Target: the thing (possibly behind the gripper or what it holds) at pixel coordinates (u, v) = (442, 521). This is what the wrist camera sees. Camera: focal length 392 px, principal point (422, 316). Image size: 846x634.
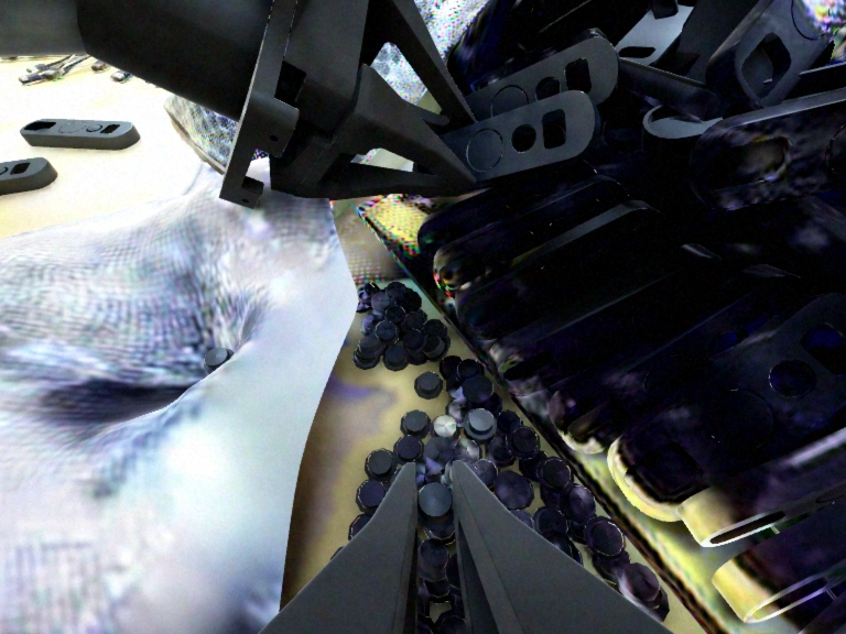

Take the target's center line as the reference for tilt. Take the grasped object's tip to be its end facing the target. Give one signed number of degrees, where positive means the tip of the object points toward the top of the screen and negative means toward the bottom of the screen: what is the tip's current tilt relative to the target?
-10.4
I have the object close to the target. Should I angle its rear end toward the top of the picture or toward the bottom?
Bottom
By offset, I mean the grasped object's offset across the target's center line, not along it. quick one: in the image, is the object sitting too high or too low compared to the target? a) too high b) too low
b
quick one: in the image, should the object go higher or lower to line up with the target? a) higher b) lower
a
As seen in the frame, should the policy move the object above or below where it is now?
Above
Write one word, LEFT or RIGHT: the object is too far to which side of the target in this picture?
LEFT
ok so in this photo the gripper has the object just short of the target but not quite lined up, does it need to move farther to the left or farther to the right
farther to the right
